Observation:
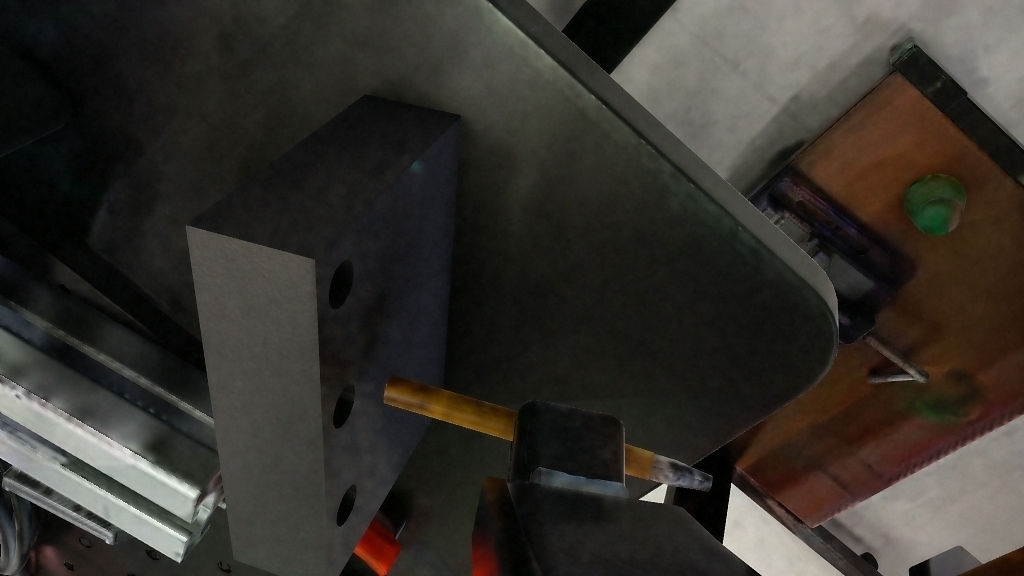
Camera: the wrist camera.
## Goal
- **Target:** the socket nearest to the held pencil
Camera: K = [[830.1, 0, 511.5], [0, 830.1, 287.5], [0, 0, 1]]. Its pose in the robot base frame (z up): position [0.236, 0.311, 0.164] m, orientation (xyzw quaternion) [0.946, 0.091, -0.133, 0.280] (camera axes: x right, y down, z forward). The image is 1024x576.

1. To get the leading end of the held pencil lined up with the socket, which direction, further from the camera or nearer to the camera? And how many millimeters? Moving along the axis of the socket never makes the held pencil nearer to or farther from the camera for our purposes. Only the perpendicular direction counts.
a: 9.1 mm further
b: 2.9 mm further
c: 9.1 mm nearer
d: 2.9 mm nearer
d
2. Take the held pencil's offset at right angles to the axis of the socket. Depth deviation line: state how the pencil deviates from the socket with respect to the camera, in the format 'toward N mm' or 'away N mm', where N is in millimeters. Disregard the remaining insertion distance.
away 2.9 mm
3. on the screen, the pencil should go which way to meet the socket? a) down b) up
a
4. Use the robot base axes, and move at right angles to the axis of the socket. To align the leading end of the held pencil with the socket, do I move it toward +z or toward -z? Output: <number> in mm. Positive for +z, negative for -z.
6.4
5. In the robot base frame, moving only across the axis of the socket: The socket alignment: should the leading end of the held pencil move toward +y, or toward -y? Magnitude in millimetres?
2.4 mm -y
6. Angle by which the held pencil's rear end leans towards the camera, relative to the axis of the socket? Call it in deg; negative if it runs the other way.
-7
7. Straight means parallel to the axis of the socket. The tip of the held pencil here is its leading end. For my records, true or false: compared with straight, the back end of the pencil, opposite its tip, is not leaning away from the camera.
False
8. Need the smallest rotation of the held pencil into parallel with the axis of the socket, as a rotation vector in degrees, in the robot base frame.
[0, -5, 5]
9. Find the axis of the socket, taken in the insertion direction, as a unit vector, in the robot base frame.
[-1.00, 0.00, 0.00]
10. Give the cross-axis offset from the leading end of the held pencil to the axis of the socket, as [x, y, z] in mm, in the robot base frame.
[0.0, -2.4, 6.4]
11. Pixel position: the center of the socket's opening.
(344, 406)
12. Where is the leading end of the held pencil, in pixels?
(384, 387)
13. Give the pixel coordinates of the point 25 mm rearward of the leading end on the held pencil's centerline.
(494, 420)
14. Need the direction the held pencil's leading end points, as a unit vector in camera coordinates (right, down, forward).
[-0.96, -0.27, 0.08]
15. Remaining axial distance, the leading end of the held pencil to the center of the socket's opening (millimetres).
6.4 mm
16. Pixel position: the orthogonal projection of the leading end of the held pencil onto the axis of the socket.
(371, 414)
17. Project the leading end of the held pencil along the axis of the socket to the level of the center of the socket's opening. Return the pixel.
(357, 379)
